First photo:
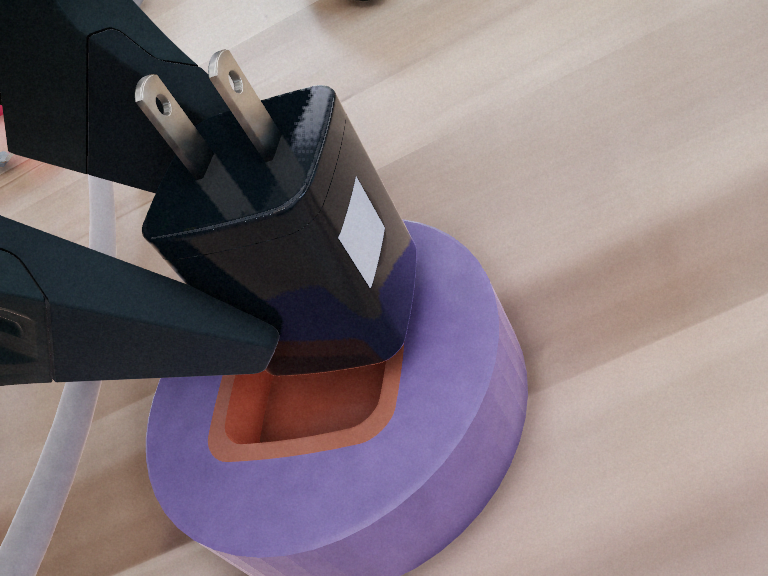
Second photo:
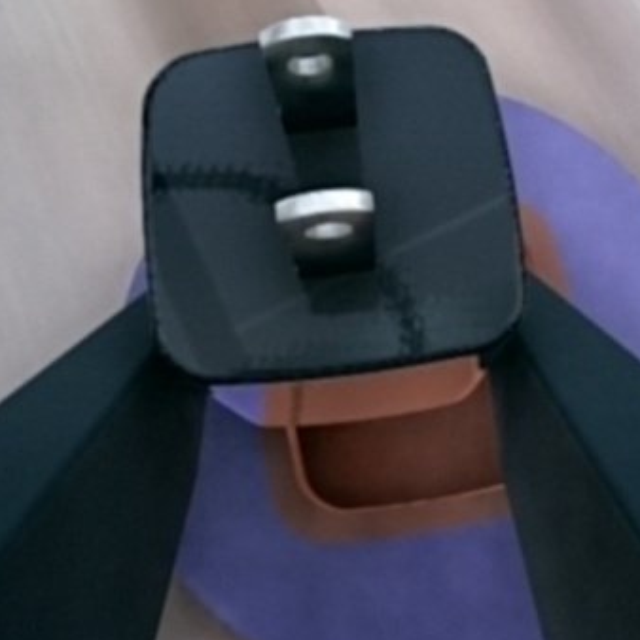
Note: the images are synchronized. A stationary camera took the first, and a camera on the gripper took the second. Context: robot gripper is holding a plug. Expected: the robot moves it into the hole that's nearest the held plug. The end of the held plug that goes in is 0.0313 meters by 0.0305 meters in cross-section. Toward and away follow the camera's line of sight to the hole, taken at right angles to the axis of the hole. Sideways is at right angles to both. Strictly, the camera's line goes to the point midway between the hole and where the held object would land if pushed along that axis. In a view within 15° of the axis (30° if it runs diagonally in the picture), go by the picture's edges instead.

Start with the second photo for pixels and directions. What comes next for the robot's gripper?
Roll the plug 2° anticlockwise, as seen from its upper end. Move the plug 8.7 mm to the right and 7.4 mm toward the bottom of the picture. Then slide it straight in.

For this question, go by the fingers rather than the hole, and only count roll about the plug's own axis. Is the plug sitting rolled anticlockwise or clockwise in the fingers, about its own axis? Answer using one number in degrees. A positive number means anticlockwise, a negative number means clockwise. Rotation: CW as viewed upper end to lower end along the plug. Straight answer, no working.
5

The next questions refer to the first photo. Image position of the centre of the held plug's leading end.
[341, 306]

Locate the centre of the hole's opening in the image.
[308, 358]

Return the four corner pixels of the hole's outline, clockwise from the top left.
[254, 306], [395, 274], [379, 426], [215, 449]

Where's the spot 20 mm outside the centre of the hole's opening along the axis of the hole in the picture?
[254, 296]

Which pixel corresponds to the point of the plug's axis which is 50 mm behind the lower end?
[195, 95]

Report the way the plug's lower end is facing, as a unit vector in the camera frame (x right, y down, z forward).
[0.38, 0.63, 0.68]

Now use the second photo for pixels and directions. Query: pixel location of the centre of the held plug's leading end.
[347, 294]

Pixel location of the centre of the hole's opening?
[417, 360]

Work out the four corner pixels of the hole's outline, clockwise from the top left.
[262, 252], [526, 211], [582, 476], [298, 524]

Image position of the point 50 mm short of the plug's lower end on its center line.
[318, 137]

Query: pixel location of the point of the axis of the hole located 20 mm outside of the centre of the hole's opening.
[424, 335]

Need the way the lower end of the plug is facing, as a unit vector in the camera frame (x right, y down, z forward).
[0.00, 0.29, 0.96]

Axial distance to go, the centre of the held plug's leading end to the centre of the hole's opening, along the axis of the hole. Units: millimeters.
4.9 mm

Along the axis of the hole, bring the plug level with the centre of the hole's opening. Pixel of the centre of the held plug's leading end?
[348, 302]

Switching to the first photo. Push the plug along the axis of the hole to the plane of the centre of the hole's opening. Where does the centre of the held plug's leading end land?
[353, 321]

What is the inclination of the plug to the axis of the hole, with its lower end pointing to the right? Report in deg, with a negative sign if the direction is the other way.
-1

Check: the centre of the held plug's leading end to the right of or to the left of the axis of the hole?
Right
